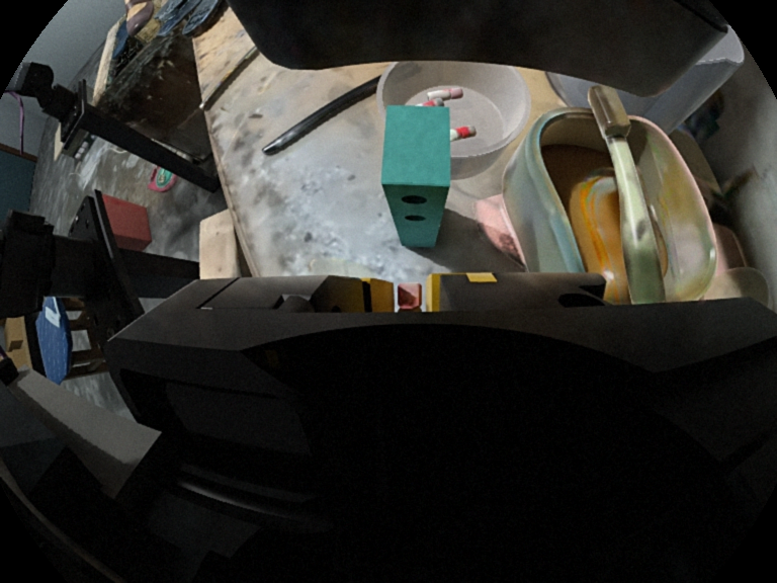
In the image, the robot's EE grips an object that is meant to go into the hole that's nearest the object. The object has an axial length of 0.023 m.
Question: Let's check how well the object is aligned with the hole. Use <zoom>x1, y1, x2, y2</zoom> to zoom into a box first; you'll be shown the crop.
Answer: <zoom>320, 190, 500, 370</zoom>
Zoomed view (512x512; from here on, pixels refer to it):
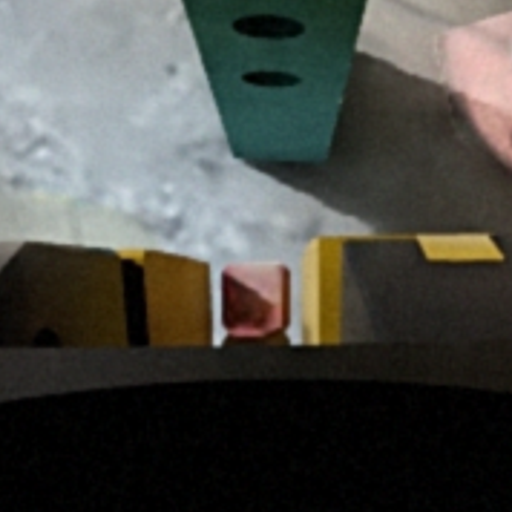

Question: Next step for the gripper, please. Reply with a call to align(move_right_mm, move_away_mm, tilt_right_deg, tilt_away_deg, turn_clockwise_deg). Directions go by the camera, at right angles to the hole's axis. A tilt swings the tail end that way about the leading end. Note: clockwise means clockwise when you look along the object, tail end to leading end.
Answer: align(0.1, -2.0, -4, -6, 0)
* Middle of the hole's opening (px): [268, 27]
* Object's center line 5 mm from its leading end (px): [256, 306]
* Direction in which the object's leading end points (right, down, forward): [-0.02, -1.00, -0.08]

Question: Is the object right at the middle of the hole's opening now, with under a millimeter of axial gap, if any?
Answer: No
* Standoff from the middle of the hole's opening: 29 mm
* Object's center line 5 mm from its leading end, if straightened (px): [253, 306]
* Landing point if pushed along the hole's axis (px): [267, 32]
